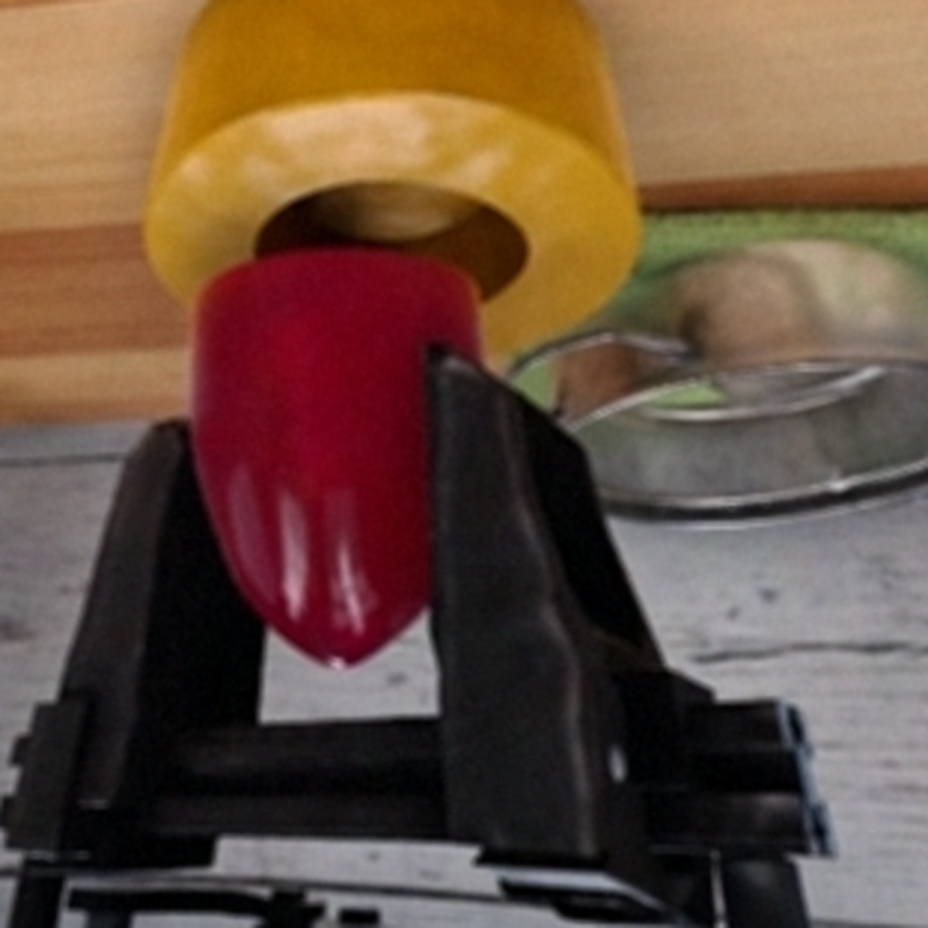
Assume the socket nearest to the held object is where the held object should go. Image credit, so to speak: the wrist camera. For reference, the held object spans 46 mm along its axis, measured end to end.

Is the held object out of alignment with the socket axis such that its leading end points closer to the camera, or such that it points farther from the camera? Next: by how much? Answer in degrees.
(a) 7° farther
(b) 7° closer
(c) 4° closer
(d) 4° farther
b
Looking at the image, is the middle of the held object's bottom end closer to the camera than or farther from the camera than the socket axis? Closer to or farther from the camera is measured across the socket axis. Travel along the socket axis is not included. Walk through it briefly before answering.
Leading end at [335, 309], socket at [389, 264]
Gap along the axis ≈ 10.0 mm
Pushed straight in, it lands at [338, 251]
Its miss has a component of 11.4 px closer to the camera
Scale that way ≈ 3.46 px/mm
Offset = 11.4 / 3.46 = 3.3 mm
Answer: Closer
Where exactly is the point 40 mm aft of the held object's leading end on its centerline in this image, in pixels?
[349, 612]
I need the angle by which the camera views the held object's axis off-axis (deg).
68°
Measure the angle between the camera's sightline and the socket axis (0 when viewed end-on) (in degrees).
58°
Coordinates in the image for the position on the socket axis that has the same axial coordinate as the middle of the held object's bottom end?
[389, 321]
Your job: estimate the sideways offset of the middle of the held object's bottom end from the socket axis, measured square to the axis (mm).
8.8 mm
